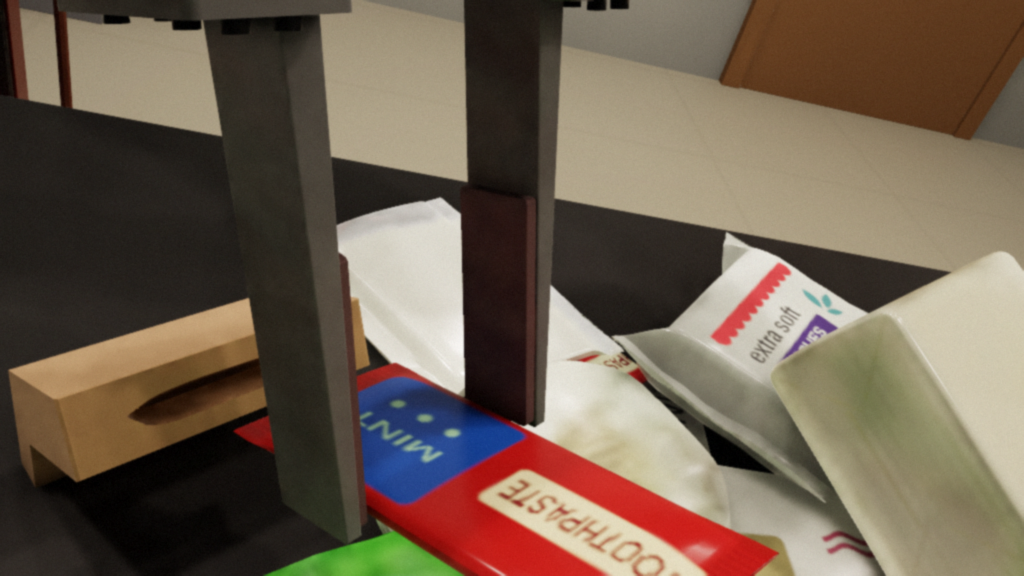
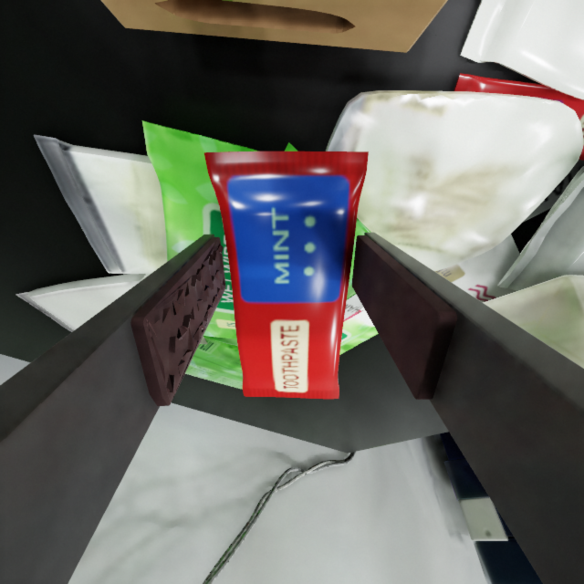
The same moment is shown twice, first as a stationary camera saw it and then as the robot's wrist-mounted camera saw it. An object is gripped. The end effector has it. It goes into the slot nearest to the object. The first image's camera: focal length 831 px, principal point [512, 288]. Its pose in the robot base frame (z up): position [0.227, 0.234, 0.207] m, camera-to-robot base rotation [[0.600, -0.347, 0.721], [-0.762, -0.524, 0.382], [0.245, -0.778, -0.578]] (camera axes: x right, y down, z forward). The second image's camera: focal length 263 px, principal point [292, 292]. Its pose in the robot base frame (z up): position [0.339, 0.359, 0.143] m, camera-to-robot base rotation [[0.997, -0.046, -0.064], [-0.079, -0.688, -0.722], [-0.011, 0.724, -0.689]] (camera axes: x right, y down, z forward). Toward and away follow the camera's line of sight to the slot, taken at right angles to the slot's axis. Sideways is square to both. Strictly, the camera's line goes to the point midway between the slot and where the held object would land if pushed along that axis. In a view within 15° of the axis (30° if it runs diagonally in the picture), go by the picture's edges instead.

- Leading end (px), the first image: [320, 393]
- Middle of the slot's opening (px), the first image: [227, 384]
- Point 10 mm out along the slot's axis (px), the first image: [245, 392]
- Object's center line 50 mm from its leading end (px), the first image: [474, 476]
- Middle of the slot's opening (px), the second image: [258, 16]
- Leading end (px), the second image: [287, 150]
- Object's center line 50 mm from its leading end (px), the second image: [290, 299]
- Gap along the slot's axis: 30.6 mm
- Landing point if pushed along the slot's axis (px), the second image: [293, 17]
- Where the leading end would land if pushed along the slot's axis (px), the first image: [258, 370]

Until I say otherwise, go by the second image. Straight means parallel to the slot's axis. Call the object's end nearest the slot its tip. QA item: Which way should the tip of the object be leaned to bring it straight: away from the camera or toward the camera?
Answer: The tip should be leaned 10.7° away from the camera.

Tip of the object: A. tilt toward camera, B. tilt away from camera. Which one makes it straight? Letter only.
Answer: B

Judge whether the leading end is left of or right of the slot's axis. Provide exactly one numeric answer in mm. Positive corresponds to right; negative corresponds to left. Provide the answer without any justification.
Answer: 9.0

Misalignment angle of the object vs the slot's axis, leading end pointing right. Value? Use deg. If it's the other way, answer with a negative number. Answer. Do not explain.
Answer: -5.2

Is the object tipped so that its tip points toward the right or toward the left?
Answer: Its tip points toward the left.

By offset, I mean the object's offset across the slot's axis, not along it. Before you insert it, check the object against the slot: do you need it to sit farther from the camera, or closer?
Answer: Farther

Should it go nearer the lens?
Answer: No
